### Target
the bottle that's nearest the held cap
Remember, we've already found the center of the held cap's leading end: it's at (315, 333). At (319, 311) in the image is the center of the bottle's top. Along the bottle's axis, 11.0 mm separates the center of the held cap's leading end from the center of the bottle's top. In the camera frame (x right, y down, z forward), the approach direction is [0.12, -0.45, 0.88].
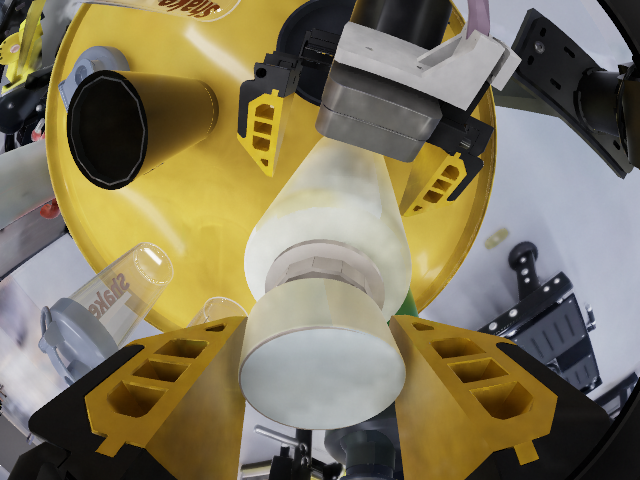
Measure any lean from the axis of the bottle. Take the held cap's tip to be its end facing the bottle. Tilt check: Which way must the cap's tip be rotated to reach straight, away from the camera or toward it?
The tip must be rotated 6° toward the camera.
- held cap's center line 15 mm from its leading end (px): (316, 367)
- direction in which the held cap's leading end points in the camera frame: [-0.03, -0.39, 0.92]
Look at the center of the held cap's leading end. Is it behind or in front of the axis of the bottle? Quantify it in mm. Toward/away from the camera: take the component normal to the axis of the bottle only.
0.3 mm in front
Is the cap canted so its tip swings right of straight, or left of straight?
Left
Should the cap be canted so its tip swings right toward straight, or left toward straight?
Right
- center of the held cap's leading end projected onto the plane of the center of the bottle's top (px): (319, 311)
